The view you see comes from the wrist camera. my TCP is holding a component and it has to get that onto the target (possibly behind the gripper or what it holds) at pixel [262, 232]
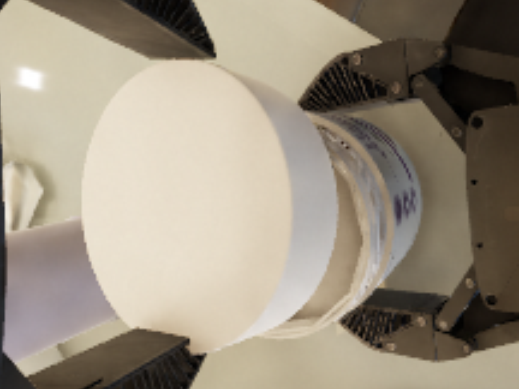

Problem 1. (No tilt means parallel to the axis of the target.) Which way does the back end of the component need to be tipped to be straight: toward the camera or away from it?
The back end needs to be tipped toward the camera.

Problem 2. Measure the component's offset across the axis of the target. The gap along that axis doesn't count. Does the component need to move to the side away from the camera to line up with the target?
No

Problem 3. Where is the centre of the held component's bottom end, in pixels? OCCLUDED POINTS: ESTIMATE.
[227, 207]

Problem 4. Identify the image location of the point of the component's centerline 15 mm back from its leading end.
[197, 207]

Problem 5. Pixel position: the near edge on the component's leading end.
[332, 167]

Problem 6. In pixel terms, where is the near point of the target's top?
[364, 200]

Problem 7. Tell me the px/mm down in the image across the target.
2.4

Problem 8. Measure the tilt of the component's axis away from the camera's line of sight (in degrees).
44

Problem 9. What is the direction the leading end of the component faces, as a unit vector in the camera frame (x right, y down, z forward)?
[0.43, -0.04, 0.90]

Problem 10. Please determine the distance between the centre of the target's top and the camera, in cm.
19.3 cm

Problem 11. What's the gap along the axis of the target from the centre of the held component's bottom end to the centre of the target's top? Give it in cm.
1.01 cm

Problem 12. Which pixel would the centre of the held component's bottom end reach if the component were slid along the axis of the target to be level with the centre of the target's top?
[241, 203]
